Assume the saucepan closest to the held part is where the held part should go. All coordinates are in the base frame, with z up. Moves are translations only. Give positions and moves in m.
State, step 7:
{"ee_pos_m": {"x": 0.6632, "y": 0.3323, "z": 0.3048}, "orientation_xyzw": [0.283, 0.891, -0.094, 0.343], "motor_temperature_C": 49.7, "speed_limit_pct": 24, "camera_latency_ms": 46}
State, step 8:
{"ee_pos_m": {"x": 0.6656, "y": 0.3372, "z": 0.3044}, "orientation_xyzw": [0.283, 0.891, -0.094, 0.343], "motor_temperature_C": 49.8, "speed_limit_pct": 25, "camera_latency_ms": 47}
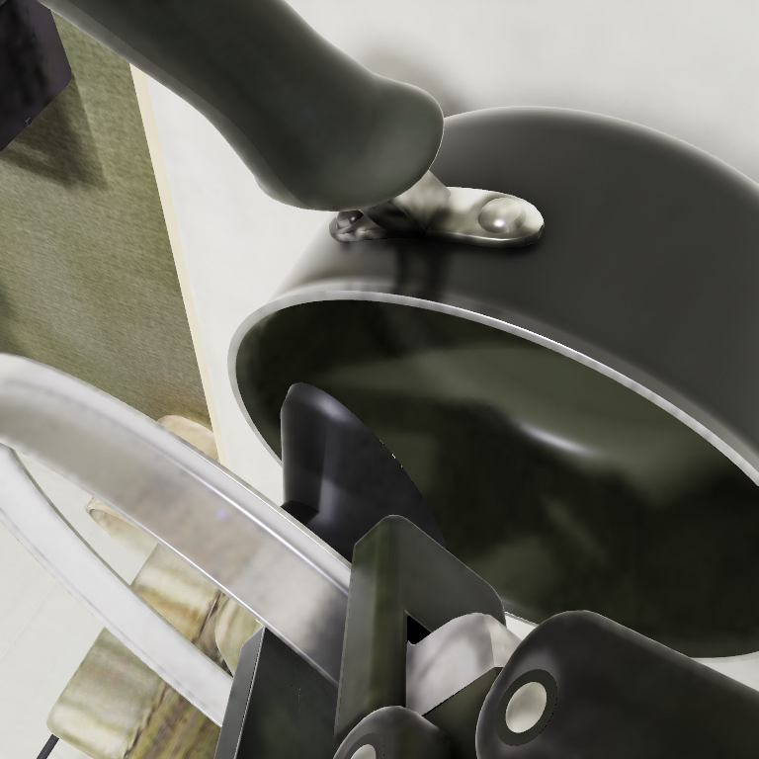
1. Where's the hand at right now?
{"x": 0.6656, "y": 0.3372, "z": 0.3044}
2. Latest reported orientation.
[0.283, 0.891, -0.094, 0.343]
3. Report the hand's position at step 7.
{"x": 0.6632, "y": 0.3323, "z": 0.3048}
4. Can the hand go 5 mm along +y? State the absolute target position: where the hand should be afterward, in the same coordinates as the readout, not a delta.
{"x": 0.6656, "y": 0.3422, "z": 0.3044}
